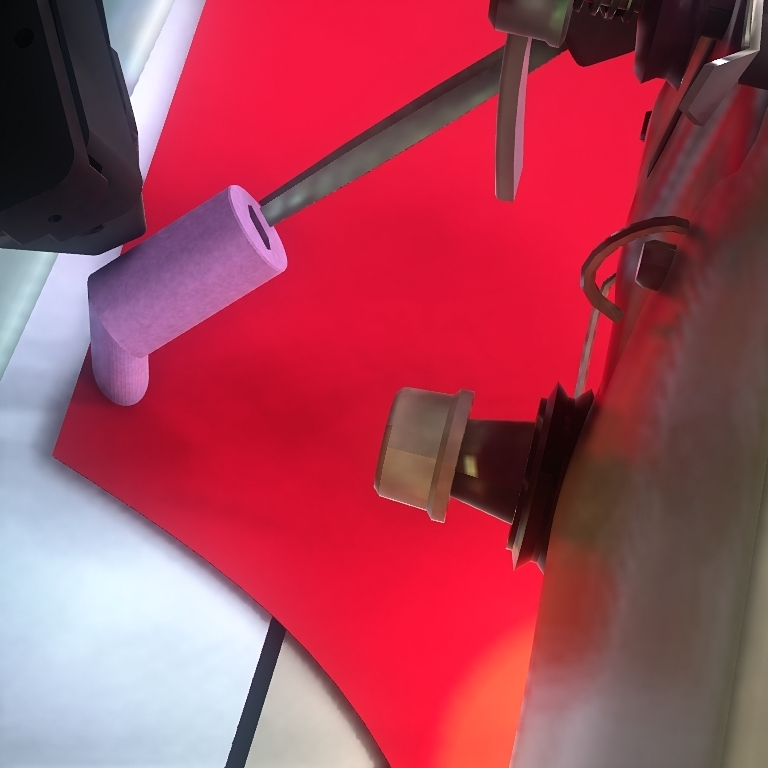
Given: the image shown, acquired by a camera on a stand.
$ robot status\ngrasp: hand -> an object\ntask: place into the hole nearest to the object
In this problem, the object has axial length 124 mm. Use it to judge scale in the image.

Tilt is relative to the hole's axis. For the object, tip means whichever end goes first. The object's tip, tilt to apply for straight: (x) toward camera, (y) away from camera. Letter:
y
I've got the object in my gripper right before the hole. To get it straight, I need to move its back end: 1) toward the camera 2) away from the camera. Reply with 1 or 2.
1
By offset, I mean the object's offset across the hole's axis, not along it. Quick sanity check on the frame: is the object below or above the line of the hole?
Above
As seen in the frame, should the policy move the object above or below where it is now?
Below
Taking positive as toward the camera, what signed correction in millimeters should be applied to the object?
+1.6 mm
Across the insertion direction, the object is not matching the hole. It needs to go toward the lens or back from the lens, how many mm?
Toward the lens, 1.6 mm.
